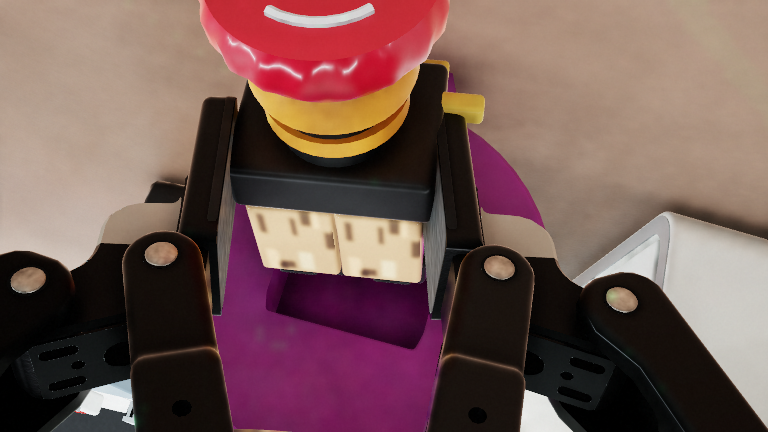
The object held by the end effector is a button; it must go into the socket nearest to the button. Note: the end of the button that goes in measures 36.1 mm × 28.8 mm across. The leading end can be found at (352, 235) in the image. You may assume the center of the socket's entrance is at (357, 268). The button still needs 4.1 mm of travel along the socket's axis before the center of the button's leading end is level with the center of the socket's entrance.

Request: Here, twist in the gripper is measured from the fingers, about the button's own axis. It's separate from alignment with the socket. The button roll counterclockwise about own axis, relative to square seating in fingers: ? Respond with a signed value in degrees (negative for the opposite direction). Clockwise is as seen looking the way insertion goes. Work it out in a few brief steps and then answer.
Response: Across its leading end, its midline runs from (277, 227) to (428, 243)
Square in the fingers, that would run from (275, 236) to (429, 234)
So it's rolled about 8° clockwise
Answer: -8

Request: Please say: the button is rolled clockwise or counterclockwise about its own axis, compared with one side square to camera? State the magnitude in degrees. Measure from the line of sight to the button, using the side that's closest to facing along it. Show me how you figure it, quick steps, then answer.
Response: Across its leading end, its midline runs from (277, 227) to (428, 243)
Square to the camera, that would run from (275, 243) to (428, 226)
So it's rolled about 14° clockwise
Answer: 14° clockwise

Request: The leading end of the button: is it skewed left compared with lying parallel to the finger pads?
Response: no

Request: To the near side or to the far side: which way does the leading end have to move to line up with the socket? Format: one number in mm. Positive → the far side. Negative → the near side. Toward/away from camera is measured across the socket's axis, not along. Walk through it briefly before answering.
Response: Leading end at (352, 235), socket at (357, 268)
Gap along the axis ≈ 4.1 mm
Pushed straight in, it lands at (353, 241)
Its miss has a component of 28.0 px to the far side
Scale that way ≈ 4.06 px/mm
Offset = 28.0 / 4.06 = 6.9 mm
Answer: -6.9

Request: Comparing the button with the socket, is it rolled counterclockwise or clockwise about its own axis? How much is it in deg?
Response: 8° counterclockwise

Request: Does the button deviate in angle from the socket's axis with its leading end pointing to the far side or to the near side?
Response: near side

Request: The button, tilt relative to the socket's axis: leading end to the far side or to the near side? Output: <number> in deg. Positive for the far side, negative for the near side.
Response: -10

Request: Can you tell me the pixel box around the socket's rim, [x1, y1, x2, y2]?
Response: [260, 191, 450, 351]

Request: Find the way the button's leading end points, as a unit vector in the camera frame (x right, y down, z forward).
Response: [0.02, 0.52, 0.86]

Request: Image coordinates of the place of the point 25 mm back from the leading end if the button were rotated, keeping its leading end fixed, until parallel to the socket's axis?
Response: (347, 194)

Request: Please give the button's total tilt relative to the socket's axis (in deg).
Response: 10
